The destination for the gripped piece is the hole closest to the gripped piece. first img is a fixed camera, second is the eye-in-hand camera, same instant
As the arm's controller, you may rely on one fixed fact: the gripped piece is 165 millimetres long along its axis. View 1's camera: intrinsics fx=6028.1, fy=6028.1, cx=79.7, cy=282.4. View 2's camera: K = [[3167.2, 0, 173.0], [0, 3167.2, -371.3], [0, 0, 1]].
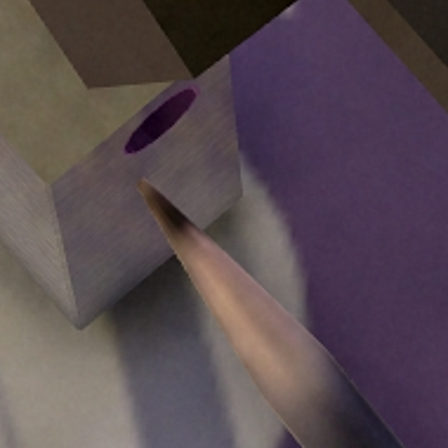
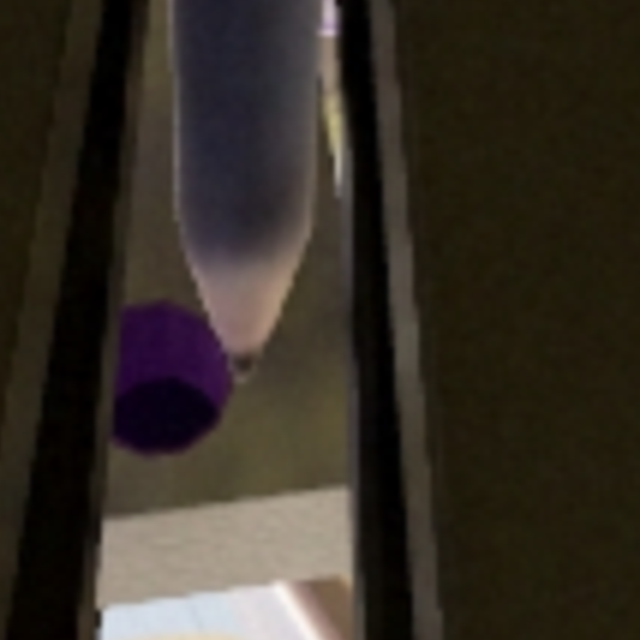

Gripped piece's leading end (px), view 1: (139, 180)
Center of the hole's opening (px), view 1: (161, 120)
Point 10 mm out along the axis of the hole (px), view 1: (234, 201)
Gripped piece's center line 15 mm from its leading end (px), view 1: (245, 311)
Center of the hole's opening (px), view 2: (154, 378)
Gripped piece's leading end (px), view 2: (243, 372)
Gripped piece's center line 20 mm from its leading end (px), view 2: (244, 235)
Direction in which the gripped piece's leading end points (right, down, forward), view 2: [0.02, 0.56, 0.83]
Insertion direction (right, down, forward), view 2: [0.02, 0.39, 0.92]
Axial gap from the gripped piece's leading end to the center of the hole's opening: 3 mm
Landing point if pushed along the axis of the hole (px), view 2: (243, 382)
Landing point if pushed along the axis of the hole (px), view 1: (116, 154)

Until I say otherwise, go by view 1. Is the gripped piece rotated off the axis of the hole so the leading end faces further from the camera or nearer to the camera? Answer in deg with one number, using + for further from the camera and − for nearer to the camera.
-11

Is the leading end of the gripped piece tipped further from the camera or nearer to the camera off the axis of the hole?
Nearer

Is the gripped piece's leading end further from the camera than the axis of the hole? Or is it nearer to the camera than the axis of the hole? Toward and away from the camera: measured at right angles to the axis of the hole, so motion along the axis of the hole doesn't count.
Nearer

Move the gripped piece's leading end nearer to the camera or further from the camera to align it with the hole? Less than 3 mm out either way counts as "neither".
neither

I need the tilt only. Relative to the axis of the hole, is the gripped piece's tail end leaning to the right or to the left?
Left
